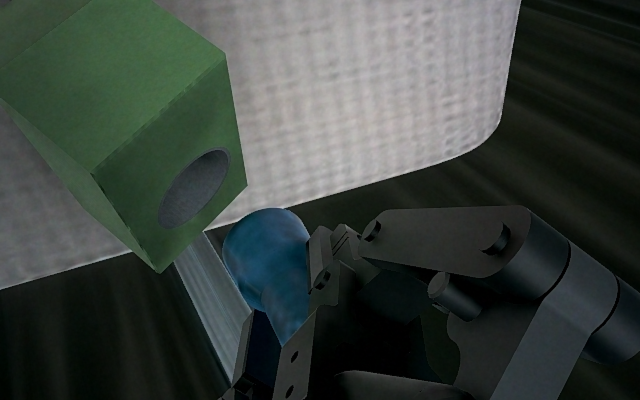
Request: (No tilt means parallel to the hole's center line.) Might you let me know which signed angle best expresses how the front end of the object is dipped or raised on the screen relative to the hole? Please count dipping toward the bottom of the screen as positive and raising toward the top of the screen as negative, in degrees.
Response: -14.5°
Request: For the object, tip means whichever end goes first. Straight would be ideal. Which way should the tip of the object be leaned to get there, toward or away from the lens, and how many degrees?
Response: Toward the lens, 35.7°
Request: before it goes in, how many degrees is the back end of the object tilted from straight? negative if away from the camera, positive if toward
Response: +35.7°
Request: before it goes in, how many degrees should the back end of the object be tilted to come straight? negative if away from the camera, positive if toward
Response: -35.7°
